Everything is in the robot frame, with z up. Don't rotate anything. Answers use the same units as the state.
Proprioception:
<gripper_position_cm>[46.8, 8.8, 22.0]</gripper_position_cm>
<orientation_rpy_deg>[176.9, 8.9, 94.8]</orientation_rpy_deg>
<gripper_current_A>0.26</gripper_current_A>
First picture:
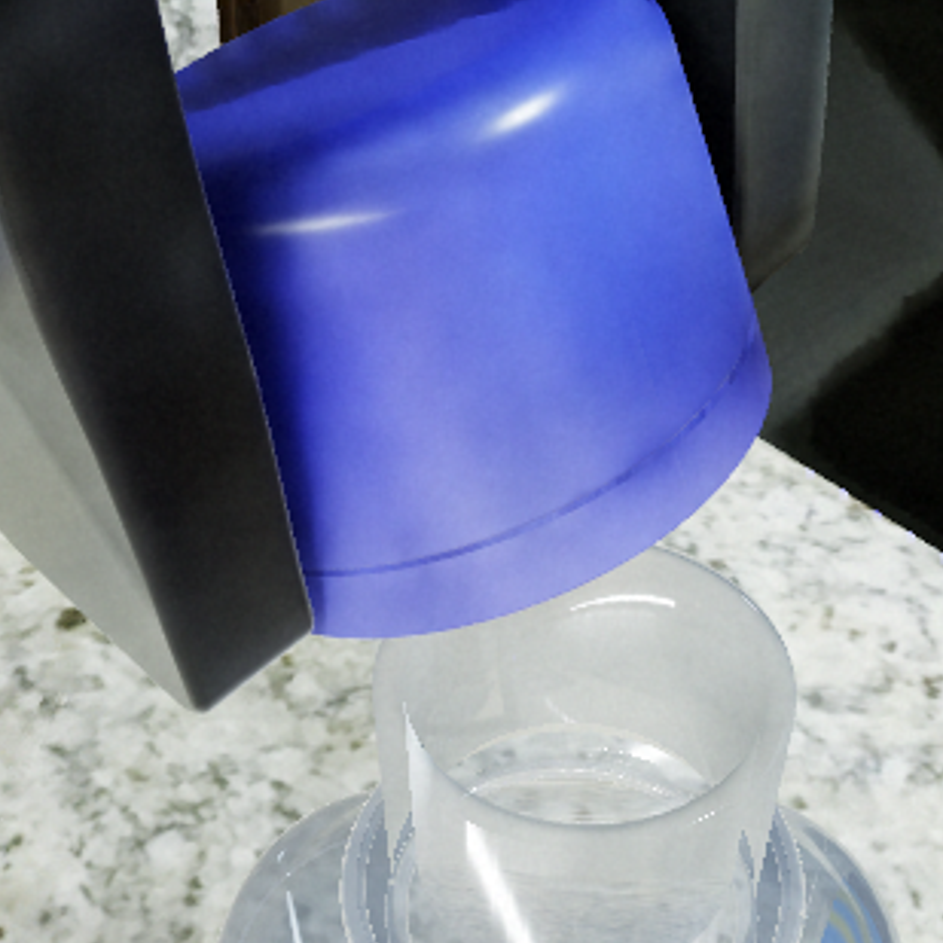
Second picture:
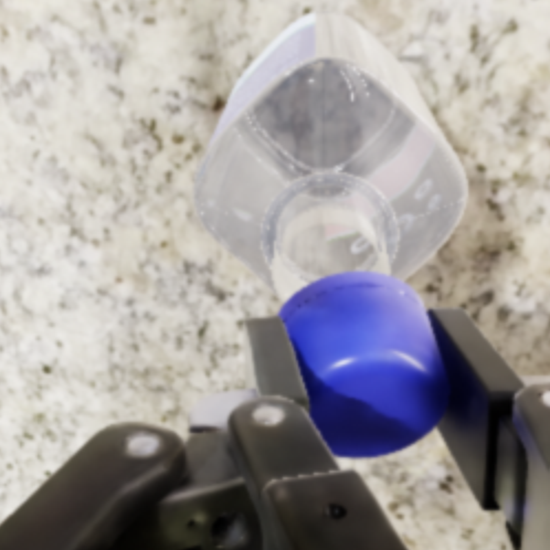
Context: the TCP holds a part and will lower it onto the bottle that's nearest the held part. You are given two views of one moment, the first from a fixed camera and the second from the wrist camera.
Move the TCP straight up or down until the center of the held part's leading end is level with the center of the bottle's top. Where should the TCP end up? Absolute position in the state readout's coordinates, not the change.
[46.8, 8.8, 20.3]
